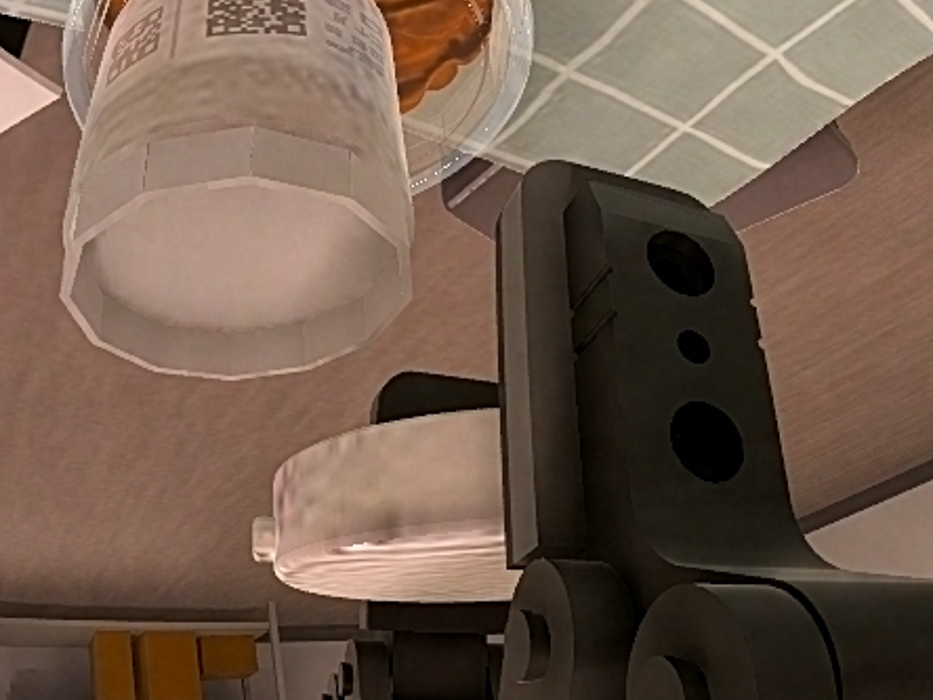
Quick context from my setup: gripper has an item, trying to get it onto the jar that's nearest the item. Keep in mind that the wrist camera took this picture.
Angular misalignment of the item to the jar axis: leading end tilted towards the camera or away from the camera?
towards
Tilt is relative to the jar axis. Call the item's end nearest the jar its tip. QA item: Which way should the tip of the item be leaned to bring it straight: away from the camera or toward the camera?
The tip should be leaned 6° away from the camera.
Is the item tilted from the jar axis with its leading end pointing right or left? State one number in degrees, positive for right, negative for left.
6
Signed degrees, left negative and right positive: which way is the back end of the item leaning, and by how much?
-6°
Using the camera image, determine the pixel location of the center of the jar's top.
(237, 295)
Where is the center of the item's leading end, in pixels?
(511, 481)
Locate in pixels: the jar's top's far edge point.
(262, 378)
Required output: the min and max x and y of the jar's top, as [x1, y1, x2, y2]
[62, 178, 412, 378]
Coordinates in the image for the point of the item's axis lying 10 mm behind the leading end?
(516, 567)
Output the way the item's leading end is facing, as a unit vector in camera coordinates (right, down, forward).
[-0.09, -0.96, 0.28]
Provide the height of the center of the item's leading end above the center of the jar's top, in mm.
31.8 mm
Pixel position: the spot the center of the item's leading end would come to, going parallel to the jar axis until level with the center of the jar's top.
(474, 255)
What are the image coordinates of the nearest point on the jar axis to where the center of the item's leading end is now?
(244, 525)
